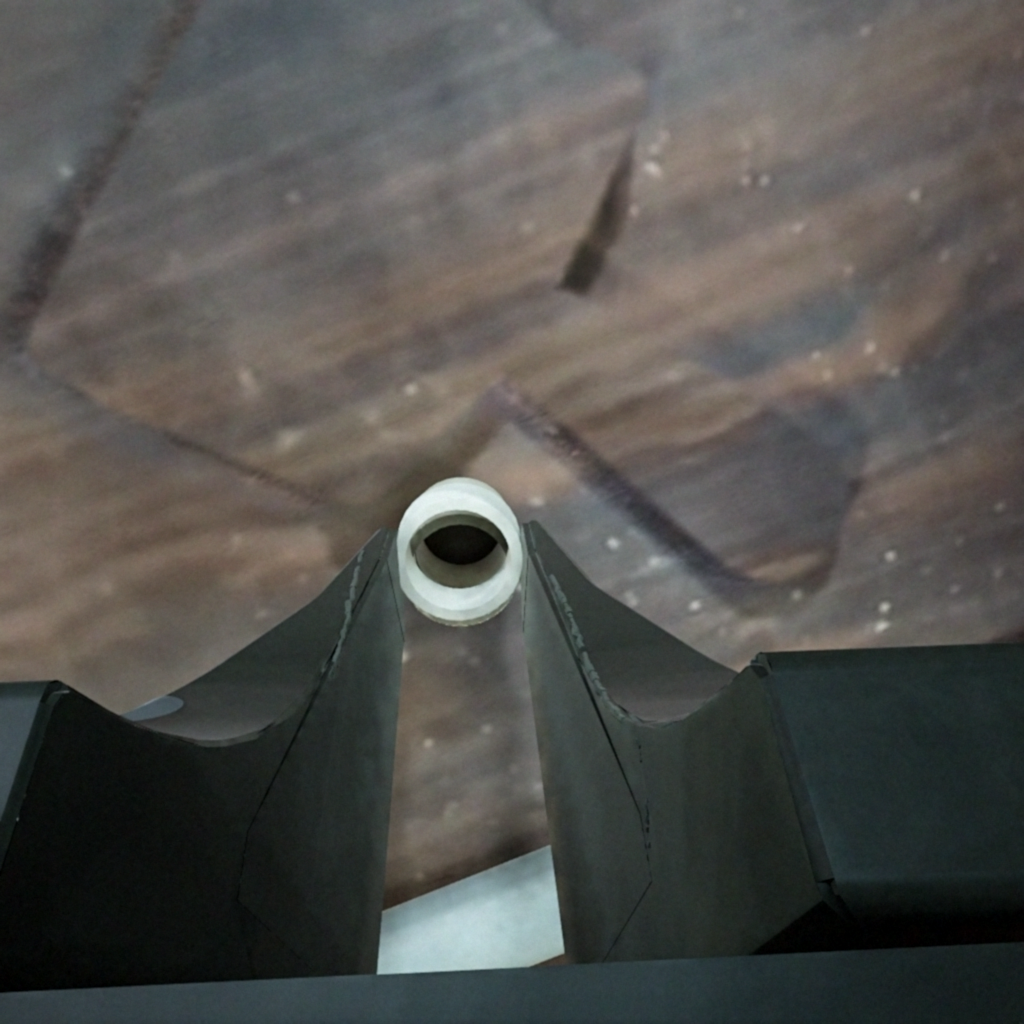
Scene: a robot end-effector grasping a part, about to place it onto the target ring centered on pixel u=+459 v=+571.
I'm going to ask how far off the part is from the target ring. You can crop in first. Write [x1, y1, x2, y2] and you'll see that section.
[370, 340, 700, 670]
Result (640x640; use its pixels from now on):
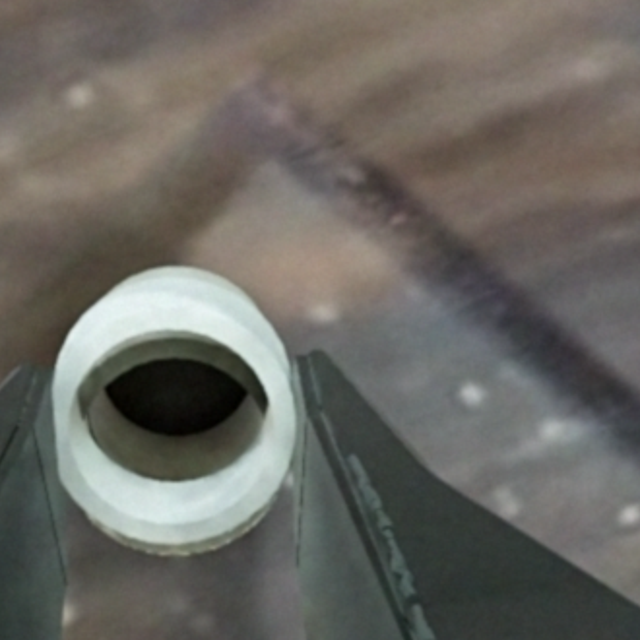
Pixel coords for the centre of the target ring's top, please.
[174, 448]
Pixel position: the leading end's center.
[173, 392]
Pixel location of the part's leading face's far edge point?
[168, 503]
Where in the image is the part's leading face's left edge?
[54, 387]
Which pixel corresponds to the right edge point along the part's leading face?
[292, 397]
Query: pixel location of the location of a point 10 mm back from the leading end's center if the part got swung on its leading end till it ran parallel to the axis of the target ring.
[172, 426]
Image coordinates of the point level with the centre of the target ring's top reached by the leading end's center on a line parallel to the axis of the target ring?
[173, 385]
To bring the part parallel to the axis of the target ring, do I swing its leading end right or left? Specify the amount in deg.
0 degrees
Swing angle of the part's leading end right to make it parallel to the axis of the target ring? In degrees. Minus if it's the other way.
0
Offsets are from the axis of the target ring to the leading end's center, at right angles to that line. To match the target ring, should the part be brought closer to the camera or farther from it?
Farther
